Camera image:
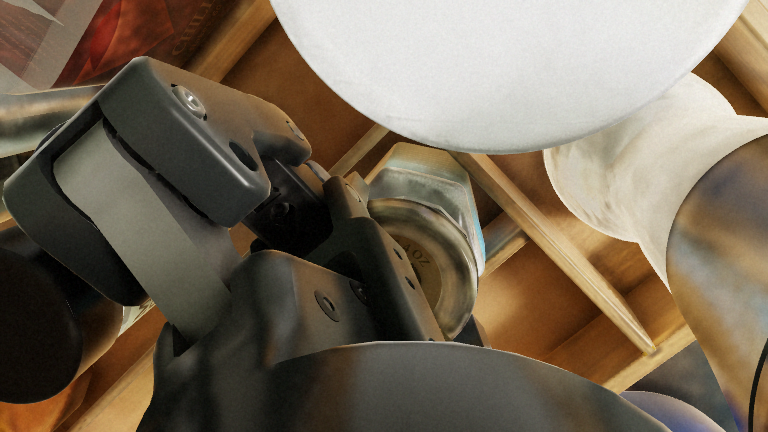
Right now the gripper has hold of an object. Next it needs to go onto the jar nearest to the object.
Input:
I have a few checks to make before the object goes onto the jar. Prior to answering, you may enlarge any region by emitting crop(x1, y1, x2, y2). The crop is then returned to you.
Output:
crop(230, 120, 530, 420)
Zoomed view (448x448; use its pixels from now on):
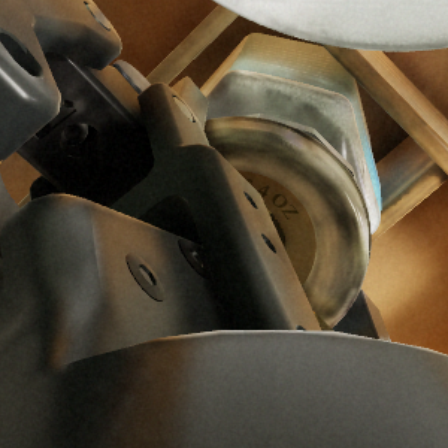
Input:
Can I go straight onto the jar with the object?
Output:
Not yet. Tilt the object's back end 3° toward the viewer, pivoting on its leading end. Move the object 2.1 mm to the right. Then push it straight on.
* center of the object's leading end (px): [243, 235]
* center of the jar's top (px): [258, 221]
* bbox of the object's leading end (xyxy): [120, 115, 371, 345]
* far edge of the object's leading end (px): [216, 341]
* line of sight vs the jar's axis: 22°
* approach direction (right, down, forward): [0.12, -0.28, 0.95]
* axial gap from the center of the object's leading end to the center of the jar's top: 8.9 mm
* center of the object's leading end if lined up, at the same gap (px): [254, 237]
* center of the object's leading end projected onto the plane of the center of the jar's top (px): [248, 219]
